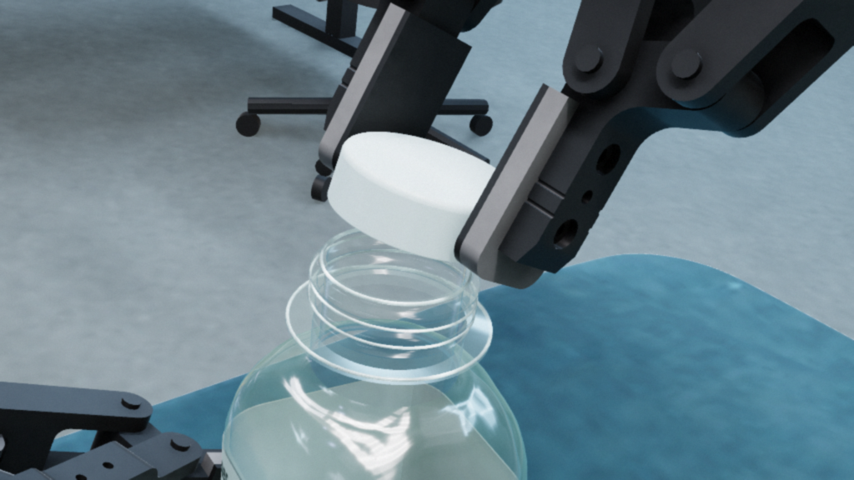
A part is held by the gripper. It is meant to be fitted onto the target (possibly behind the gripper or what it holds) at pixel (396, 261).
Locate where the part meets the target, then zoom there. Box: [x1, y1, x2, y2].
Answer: [220, 40, 510, 330]
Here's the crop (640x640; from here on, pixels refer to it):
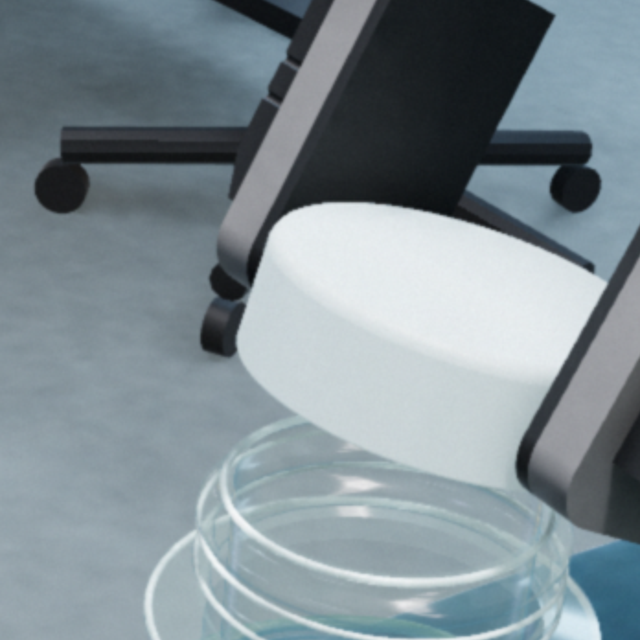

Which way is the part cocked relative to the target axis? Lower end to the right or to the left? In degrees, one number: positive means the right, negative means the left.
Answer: -10.3

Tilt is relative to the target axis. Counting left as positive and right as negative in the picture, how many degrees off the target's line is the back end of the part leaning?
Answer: -10.3°

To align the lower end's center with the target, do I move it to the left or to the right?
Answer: left

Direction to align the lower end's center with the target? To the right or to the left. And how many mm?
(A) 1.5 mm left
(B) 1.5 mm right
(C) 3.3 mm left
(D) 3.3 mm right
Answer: C

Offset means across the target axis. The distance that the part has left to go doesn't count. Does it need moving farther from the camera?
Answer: No.

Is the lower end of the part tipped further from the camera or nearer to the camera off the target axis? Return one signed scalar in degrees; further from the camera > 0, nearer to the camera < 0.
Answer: -6.4

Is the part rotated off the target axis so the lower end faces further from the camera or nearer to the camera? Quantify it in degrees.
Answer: 6.4° nearer
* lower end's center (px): (436, 394)
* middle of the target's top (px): (389, 489)
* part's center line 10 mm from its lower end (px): (467, 298)
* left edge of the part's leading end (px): (237, 335)
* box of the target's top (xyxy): [216, 407, 558, 581]
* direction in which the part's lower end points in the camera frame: [-0.30, 0.88, 0.36]
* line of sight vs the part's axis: 69.6°
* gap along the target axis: 7.8 mm
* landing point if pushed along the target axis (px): (427, 466)
